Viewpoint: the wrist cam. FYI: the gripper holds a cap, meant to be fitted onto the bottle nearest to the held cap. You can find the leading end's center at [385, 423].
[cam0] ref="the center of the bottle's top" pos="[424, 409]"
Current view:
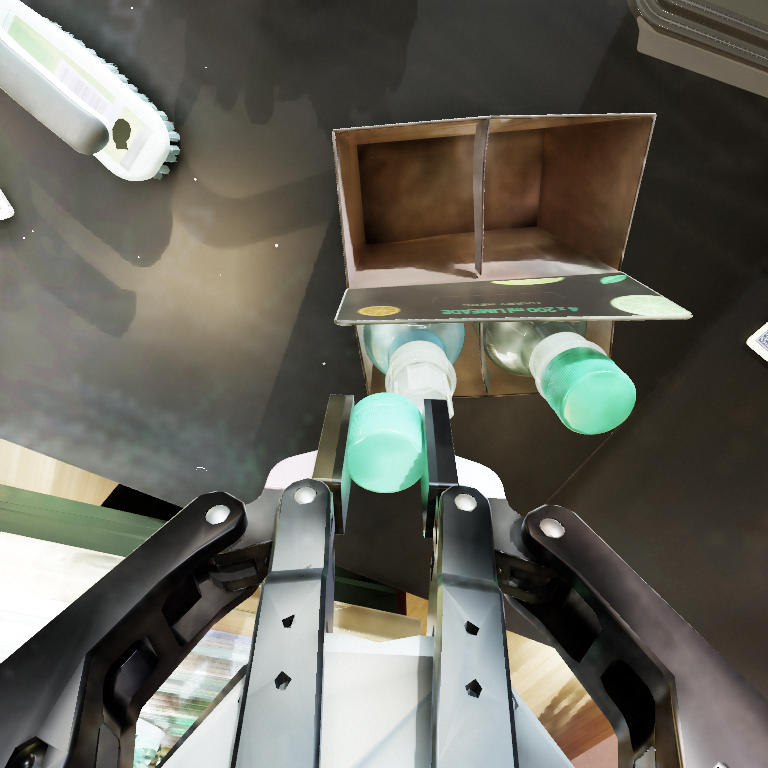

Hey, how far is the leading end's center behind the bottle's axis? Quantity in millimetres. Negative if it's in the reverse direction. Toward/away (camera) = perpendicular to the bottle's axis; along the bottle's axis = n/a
1.9
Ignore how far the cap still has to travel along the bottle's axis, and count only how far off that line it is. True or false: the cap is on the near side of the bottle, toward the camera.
False
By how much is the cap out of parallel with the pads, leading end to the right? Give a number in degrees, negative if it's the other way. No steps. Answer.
-1
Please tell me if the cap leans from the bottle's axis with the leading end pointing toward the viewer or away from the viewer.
Toward
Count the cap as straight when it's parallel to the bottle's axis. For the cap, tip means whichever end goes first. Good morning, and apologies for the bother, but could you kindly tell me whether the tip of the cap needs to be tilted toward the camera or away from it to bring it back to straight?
Away
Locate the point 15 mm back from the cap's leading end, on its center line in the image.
[385, 453]
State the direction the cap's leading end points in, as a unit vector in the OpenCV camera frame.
[0.01, -0.52, 0.86]
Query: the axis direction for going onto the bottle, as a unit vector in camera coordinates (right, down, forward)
[0.01, -0.46, 0.89]
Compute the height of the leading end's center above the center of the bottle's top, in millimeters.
4.6 mm
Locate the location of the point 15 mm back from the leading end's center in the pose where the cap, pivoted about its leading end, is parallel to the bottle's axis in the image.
[385, 451]
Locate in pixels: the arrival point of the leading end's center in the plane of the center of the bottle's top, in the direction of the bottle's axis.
[385, 416]
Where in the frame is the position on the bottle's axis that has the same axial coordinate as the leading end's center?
[425, 416]
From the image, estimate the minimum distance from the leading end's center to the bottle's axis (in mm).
13.3 mm
